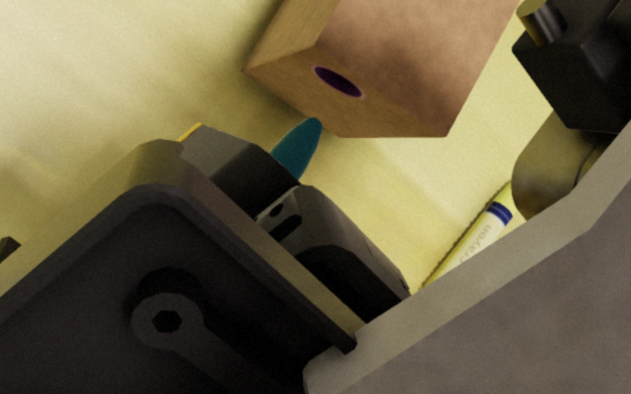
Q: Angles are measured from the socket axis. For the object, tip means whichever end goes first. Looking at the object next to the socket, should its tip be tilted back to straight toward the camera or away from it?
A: Its tip should be tilted back toward the camera.
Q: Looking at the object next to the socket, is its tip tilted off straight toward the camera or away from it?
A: Its tip is tilted off away from the camera.
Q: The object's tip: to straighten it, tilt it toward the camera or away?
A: Toward, by 11.5°.
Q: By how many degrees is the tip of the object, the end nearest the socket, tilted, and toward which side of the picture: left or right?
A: 5.4° to the right
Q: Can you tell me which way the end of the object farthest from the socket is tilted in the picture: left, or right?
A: Left
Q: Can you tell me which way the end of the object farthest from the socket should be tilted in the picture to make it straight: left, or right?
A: Right
